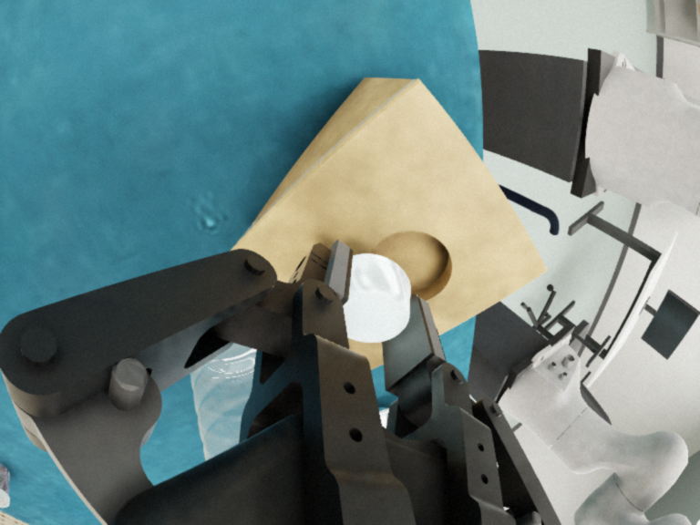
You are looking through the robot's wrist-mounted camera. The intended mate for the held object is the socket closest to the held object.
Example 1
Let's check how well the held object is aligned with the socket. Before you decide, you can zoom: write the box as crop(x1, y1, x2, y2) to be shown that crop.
crop(250, 150, 510, 410)
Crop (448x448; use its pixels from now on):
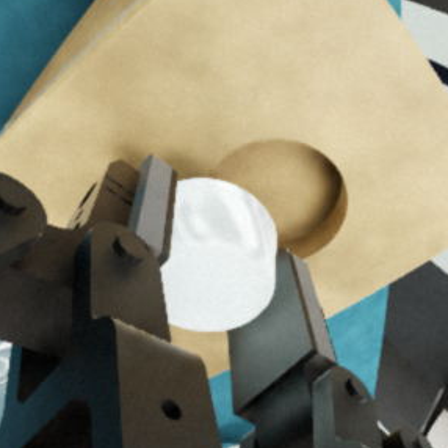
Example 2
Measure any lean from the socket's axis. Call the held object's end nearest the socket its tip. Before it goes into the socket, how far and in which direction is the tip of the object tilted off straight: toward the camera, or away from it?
3° toward the camera
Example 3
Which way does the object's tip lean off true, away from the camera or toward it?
Toward
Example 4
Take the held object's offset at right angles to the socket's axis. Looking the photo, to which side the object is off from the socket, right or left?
Left
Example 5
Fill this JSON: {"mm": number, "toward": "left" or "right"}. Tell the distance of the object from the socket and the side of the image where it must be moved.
{"mm": 15.9, "toward": "right"}
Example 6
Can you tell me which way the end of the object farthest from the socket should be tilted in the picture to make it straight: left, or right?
Right
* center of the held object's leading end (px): (207, 234)
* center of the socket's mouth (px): (273, 206)
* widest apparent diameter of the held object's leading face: 139 px
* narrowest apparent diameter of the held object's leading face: 107 px
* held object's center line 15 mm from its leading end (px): (198, 280)
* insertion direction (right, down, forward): [0.11, -0.53, 0.84]
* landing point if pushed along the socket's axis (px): (210, 205)
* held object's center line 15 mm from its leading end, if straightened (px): (202, 277)
